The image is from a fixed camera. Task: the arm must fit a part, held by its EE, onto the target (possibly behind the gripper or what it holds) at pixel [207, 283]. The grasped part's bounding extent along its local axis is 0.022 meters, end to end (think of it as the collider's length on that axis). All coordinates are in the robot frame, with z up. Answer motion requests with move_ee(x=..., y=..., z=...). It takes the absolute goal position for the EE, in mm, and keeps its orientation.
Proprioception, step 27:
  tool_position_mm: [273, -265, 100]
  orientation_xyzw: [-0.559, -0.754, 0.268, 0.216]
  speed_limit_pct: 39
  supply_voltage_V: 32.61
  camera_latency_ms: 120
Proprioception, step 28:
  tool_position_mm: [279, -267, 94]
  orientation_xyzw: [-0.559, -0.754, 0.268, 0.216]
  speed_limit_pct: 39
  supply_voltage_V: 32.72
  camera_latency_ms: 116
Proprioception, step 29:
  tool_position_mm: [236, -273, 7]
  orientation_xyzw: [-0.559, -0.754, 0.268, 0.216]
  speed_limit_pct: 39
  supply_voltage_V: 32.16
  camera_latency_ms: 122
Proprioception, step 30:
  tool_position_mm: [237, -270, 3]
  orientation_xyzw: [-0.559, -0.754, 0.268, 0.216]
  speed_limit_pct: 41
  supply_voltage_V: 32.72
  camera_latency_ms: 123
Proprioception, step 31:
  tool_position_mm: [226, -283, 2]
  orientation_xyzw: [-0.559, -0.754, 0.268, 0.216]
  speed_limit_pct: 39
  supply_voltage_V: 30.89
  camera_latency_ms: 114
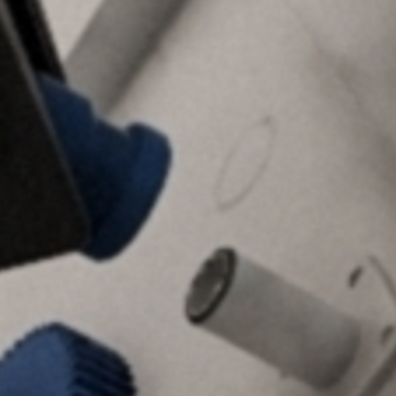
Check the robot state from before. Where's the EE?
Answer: [226, -283, 2]

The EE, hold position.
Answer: move_ee(x=226, y=-283, z=2)

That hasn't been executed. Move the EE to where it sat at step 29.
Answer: move_ee(x=236, y=-273, z=7)
